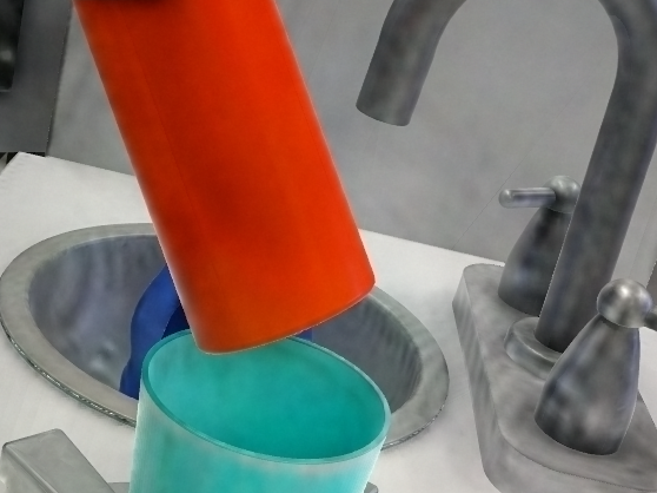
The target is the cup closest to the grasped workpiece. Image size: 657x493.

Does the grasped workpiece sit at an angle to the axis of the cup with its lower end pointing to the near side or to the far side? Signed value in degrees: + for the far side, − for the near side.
-12
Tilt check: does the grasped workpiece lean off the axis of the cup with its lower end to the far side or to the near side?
Near side
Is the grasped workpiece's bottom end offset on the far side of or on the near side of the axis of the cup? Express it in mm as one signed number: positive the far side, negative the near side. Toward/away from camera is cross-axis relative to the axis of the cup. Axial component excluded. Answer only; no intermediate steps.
-0.3
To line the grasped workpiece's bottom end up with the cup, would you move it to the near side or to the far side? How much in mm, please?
Far side, 0.3 mm
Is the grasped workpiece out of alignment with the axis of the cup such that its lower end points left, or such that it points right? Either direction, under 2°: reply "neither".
Right
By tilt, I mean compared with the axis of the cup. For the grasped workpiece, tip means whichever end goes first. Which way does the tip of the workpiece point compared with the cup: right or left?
Right
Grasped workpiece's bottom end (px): (288, 317)
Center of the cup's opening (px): (267, 387)
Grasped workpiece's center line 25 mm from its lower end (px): (240, 193)
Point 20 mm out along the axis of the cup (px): (290, 295)
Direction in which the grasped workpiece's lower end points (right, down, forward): [0.36, 0.93, 0.09]
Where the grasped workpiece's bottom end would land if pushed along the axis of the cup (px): (269, 389)
